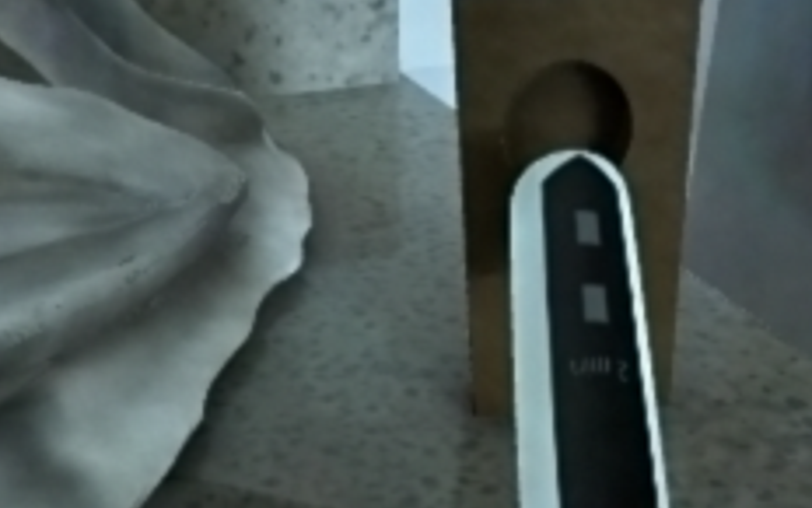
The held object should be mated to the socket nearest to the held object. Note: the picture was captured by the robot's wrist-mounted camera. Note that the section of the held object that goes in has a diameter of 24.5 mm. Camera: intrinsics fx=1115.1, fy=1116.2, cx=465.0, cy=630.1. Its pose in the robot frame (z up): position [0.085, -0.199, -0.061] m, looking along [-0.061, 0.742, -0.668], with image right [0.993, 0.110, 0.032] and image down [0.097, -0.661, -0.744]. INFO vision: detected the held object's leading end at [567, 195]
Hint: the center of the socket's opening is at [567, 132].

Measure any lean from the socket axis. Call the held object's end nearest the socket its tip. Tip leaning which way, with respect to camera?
Toward the camera.
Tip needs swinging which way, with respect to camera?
Away from the camera.
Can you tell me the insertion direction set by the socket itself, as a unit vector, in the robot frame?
[-0.14, 0.99, 0.00]
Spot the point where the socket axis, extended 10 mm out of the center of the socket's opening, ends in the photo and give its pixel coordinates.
[571, 149]
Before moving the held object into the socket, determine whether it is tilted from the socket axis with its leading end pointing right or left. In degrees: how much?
Right, 6°
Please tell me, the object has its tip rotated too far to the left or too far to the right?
Too far to the right.
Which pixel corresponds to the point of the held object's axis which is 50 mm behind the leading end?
[586, 389]
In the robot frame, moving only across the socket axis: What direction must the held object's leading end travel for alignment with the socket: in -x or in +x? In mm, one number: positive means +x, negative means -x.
1.1
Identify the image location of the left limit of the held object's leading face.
[512, 209]
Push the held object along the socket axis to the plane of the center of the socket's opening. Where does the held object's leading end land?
[559, 161]
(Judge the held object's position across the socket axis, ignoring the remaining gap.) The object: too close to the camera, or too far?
Too far
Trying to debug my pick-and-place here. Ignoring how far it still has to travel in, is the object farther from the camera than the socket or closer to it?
Farther
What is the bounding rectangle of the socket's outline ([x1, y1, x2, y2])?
[501, 59, 632, 199]
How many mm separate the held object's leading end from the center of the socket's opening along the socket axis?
19.2 mm
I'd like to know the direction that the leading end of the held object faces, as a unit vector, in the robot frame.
[-0.14, 0.93, 0.35]
